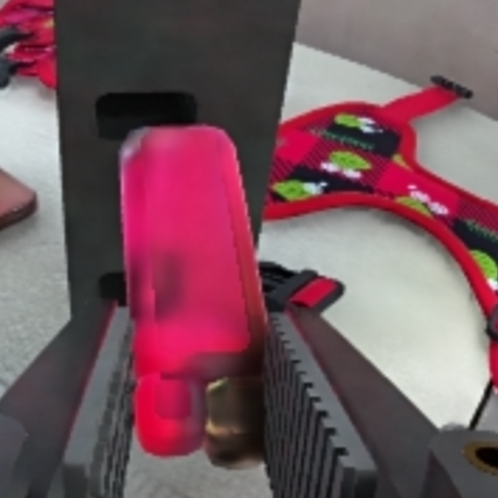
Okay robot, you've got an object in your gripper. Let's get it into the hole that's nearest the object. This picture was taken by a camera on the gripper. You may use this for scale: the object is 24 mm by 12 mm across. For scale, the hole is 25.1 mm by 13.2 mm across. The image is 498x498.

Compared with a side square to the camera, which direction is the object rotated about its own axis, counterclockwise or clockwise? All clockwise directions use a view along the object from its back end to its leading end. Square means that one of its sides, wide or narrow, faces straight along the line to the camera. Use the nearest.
clockwise
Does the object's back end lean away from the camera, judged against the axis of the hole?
yes
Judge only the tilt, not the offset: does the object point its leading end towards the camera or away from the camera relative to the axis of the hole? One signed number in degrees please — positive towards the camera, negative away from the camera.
+14.0
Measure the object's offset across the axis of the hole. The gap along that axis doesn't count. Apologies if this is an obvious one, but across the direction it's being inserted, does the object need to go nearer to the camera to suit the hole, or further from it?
further
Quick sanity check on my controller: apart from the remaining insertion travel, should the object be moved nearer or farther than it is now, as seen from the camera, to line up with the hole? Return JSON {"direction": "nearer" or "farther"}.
{"direction": "farther"}
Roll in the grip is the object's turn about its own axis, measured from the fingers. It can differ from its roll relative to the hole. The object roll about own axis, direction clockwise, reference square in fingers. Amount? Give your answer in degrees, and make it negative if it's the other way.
+1.2
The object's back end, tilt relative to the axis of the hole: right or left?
left
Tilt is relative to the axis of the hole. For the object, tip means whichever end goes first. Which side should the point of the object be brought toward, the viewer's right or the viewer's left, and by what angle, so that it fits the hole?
The viewer's left, 6.6°
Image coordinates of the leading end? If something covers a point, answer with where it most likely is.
[174, 139]
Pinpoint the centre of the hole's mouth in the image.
[145, 115]
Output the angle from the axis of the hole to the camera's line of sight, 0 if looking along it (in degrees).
25.5°
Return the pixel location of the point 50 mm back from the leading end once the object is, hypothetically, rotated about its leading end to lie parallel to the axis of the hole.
[219, 280]
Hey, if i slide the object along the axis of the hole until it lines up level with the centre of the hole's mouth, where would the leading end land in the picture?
[162, 102]
